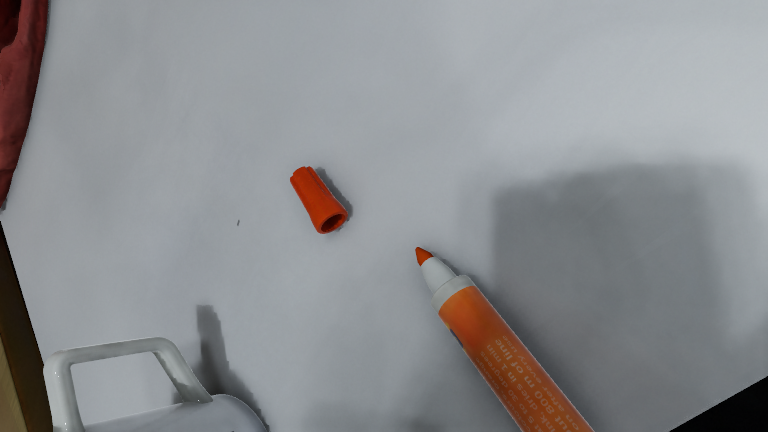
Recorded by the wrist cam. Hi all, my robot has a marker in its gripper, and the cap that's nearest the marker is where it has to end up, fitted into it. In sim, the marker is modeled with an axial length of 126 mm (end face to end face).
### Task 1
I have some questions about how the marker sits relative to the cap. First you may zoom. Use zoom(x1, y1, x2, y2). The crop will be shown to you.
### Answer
zoom(250, 70, 510, 330)
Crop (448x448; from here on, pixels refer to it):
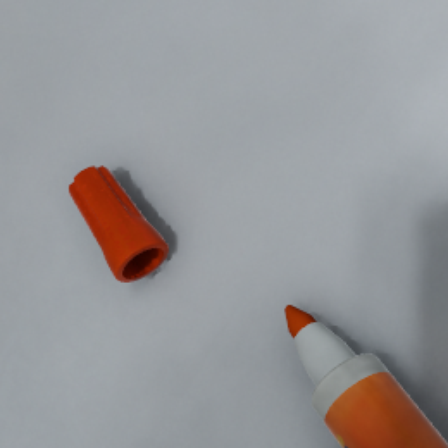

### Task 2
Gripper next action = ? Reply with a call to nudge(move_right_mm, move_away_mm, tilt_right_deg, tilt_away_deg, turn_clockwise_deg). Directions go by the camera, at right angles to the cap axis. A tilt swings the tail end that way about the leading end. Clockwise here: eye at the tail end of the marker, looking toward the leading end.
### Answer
nudge(-21.1, 6.7, 0, 12, 0)

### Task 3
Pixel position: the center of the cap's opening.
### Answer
(143, 263)

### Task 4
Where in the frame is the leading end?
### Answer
(286, 305)

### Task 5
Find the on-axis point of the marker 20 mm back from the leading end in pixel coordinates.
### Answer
(339, 374)

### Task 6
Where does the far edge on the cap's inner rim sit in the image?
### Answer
(149, 271)

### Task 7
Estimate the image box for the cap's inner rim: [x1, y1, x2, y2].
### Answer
[122, 247, 163, 278]

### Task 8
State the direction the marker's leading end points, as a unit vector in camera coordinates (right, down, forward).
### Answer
[-0.49, -0.65, 0.58]

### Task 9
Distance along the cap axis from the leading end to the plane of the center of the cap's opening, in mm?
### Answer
31.1 mm

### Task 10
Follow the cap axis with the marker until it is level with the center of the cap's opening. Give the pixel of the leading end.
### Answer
(210, 201)
